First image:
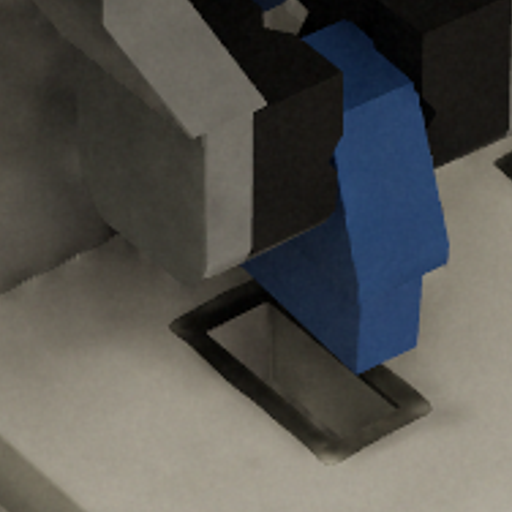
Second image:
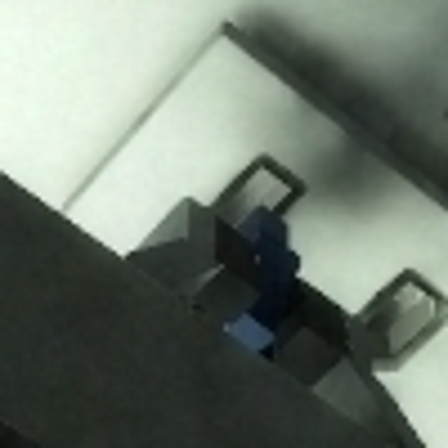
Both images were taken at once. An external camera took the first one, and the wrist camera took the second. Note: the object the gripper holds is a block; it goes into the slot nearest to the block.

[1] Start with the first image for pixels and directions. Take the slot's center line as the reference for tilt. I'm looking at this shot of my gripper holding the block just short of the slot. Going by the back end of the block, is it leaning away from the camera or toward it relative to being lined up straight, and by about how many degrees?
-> Toward the camera, 2°
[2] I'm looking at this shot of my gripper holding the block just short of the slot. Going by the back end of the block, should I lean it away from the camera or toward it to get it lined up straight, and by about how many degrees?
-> Away from the camera, 2°
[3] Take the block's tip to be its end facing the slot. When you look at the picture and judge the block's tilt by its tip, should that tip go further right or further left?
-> The tip should go further right.
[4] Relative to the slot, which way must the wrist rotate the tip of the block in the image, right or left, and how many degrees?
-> Right, 3 degrees
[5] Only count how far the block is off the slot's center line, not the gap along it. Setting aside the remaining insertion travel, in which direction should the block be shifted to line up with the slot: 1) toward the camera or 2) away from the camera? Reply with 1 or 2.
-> 2
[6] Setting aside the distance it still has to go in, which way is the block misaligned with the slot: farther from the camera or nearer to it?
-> Nearer
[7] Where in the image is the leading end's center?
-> (323, 300)
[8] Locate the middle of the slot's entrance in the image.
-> (300, 367)
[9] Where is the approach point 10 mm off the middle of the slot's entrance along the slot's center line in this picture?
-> (299, 279)
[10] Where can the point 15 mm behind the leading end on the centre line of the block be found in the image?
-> (331, 168)
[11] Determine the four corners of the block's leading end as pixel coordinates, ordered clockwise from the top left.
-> (229, 255), (291, 227), (418, 346), (356, 375)
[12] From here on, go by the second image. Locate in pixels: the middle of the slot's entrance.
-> (243, 213)
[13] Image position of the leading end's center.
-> (241, 246)
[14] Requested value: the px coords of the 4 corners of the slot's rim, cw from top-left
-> (262, 166), (293, 190), (226, 259), (195, 236)
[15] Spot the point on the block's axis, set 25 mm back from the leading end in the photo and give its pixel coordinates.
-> (235, 334)
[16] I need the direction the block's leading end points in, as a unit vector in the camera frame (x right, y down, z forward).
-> [0.07, -0.43, 0.90]
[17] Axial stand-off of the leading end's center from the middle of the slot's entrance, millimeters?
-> 8.2 mm
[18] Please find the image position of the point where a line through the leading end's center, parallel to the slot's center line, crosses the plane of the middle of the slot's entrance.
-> (242, 223)
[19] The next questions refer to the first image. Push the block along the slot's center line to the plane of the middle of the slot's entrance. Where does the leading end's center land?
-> (324, 373)
